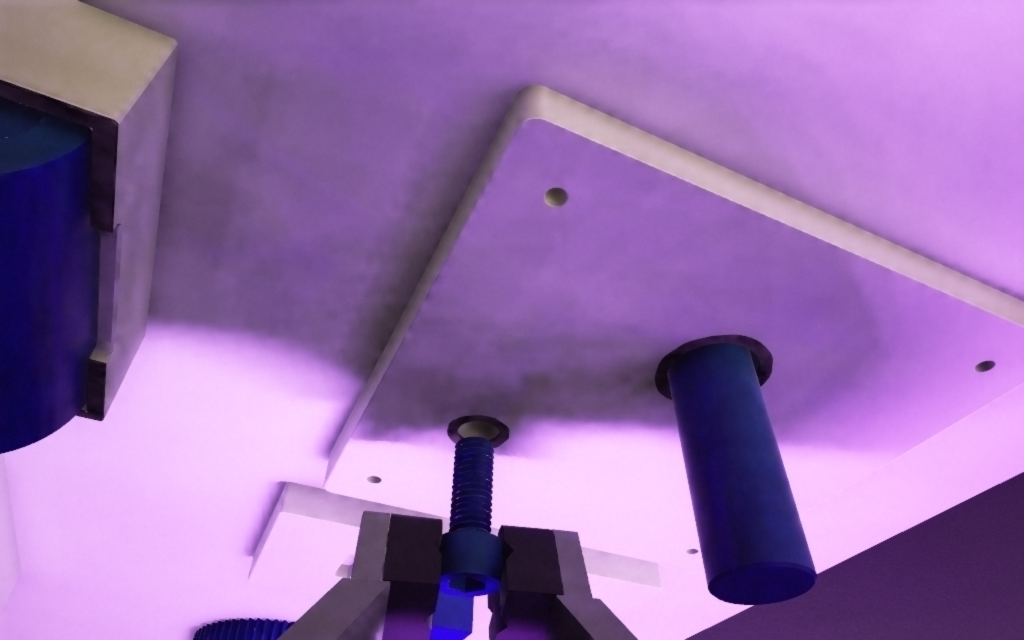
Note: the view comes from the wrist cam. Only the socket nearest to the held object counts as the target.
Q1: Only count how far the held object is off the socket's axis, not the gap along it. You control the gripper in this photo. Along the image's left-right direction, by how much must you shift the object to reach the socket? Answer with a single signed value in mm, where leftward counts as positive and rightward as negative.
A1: -1 mm
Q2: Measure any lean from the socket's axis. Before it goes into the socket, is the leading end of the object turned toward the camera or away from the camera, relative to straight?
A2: toward
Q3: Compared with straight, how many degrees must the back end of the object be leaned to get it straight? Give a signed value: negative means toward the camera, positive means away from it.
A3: -2°
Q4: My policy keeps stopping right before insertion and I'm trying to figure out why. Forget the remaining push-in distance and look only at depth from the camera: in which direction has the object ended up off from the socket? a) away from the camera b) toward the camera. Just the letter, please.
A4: b
